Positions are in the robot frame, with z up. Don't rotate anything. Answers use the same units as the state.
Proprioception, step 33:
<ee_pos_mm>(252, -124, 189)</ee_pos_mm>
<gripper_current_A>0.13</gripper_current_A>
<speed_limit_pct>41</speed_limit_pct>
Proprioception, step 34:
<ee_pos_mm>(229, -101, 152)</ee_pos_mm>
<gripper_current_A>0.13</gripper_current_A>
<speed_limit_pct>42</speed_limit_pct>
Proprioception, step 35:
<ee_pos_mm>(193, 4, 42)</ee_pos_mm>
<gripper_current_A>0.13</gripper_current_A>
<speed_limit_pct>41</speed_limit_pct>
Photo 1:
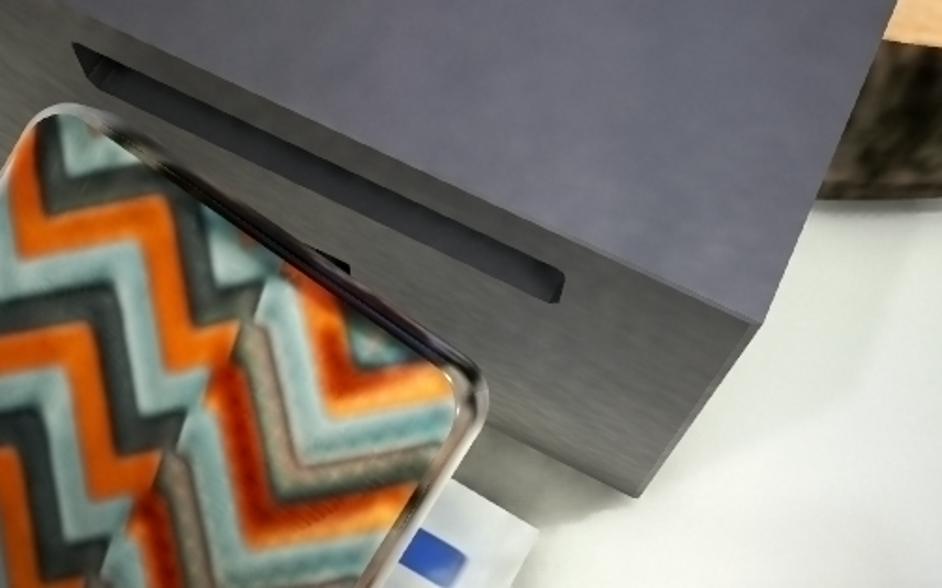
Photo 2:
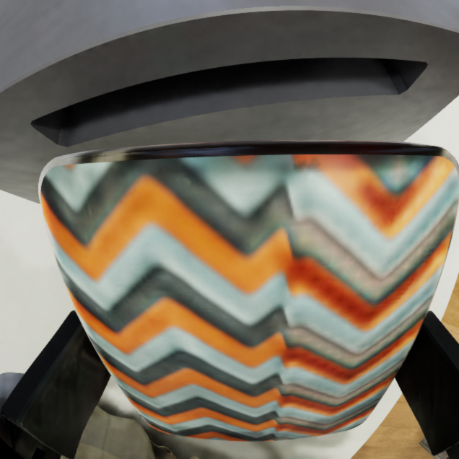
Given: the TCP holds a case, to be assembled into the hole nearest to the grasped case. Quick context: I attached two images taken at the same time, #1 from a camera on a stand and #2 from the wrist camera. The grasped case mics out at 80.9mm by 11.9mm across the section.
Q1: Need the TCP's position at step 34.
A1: (229, -101, 152)
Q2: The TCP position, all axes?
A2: (193, 4, 42)
